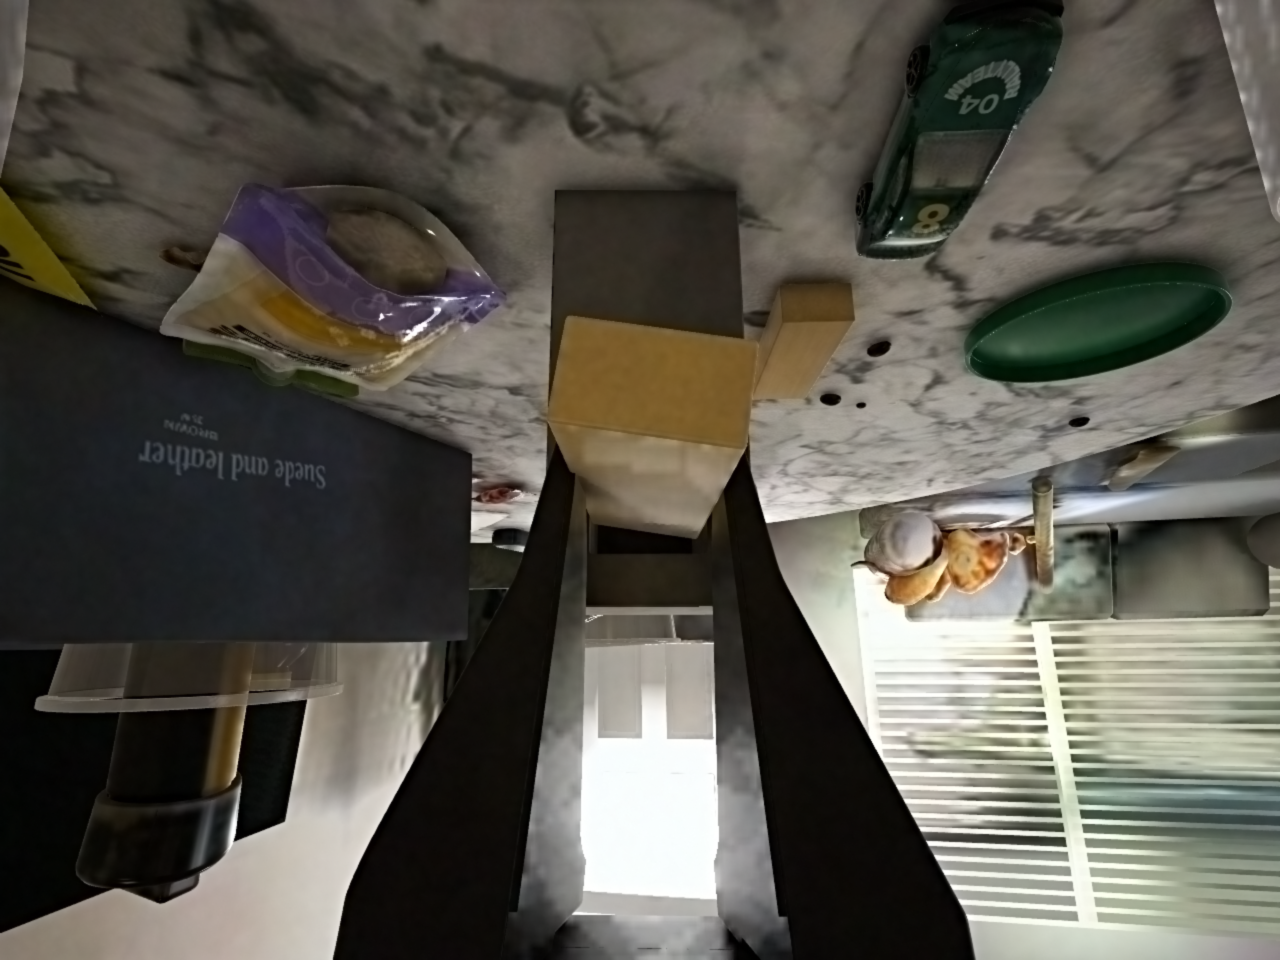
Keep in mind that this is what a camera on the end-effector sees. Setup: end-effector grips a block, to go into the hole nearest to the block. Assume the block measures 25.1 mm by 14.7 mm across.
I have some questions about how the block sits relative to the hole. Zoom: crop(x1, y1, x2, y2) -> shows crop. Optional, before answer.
crop(450, 350, 730, 630)
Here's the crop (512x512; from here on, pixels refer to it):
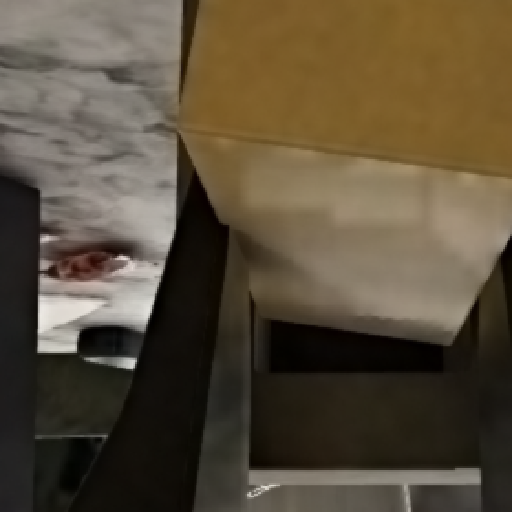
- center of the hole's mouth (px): [362, 304]
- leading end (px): [364, 277]
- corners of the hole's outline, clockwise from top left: [256, 238], [467, 238], [471, 372], [254, 372]
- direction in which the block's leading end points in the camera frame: [0.01, 0.24, 0.97]
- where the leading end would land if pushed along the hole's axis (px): [363, 281]
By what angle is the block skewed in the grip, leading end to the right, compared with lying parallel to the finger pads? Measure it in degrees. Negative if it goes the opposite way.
-1
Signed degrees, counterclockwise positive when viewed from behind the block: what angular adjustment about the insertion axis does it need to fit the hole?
+9
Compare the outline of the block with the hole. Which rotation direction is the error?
Clockwise
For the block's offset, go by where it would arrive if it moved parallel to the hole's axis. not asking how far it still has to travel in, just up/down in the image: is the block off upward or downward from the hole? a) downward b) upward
b
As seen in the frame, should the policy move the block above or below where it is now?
Below
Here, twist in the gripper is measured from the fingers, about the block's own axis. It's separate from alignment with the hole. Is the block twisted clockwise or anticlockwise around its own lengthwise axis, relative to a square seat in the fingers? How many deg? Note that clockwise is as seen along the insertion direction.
8 degrees clockwise
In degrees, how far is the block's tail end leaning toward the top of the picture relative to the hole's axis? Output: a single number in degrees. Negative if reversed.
0
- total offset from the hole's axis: 3.1 mm
